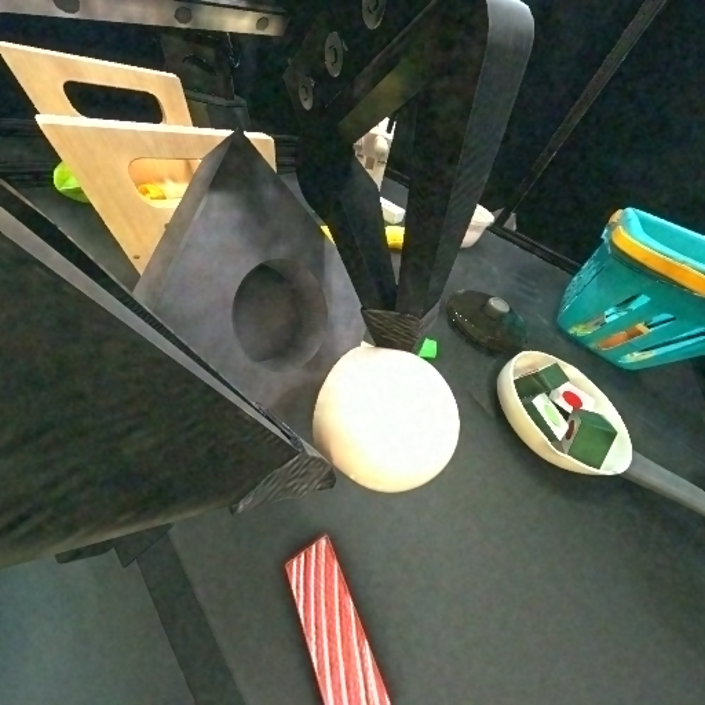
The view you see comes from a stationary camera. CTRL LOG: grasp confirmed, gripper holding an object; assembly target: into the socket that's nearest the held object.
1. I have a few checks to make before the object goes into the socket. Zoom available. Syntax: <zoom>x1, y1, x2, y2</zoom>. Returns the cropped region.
<zoom>170, 250, 530, 610</zoom>
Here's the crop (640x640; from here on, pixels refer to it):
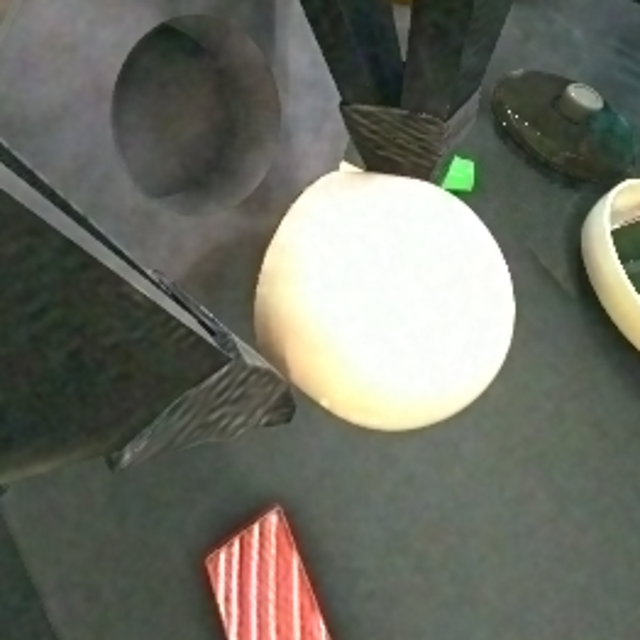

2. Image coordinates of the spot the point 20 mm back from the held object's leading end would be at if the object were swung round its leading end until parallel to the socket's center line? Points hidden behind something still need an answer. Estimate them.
[426, 306]

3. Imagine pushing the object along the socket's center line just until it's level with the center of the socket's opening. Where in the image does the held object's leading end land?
[222, 227]

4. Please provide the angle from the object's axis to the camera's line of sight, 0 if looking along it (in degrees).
60

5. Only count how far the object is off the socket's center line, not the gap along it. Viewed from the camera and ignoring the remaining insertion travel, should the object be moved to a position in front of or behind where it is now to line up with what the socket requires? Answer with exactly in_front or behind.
in_front

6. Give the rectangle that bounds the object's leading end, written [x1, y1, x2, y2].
[248, 169, 371, 367]

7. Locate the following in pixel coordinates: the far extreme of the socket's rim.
[276, 148]

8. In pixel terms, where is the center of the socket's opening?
[213, 121]

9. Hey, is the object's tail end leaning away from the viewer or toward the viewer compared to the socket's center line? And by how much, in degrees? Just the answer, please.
1 degree away

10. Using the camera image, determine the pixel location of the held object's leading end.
[322, 266]
